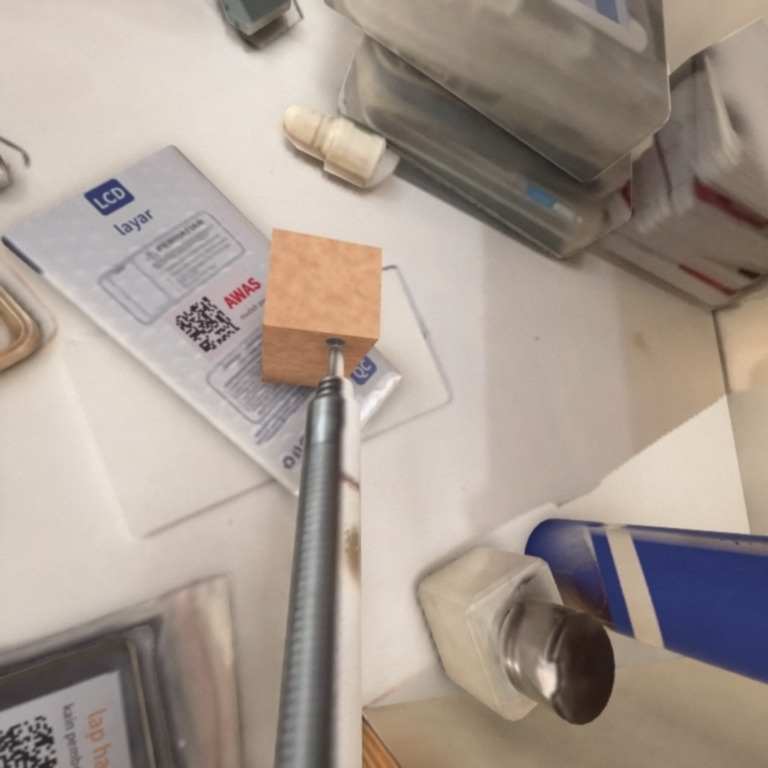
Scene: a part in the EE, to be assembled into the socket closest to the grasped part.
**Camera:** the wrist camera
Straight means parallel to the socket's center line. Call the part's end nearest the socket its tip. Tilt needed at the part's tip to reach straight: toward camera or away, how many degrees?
Toward, 24°

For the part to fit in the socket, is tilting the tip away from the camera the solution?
No
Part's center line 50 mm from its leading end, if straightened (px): (329, 494)
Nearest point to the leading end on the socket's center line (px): (335, 344)

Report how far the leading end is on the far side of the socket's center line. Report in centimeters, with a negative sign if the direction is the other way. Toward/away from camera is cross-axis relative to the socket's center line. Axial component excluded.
0.45

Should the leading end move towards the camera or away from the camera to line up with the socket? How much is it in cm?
Towards, 0.45 cm
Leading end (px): (336, 349)
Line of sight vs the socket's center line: 70°
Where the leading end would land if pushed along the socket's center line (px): (336, 346)

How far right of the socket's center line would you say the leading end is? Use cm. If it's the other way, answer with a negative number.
0.06

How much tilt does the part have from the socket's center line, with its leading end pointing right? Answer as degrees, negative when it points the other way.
0
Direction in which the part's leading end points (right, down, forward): [-0.04, -0.79, 0.62]
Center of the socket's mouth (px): (335, 341)
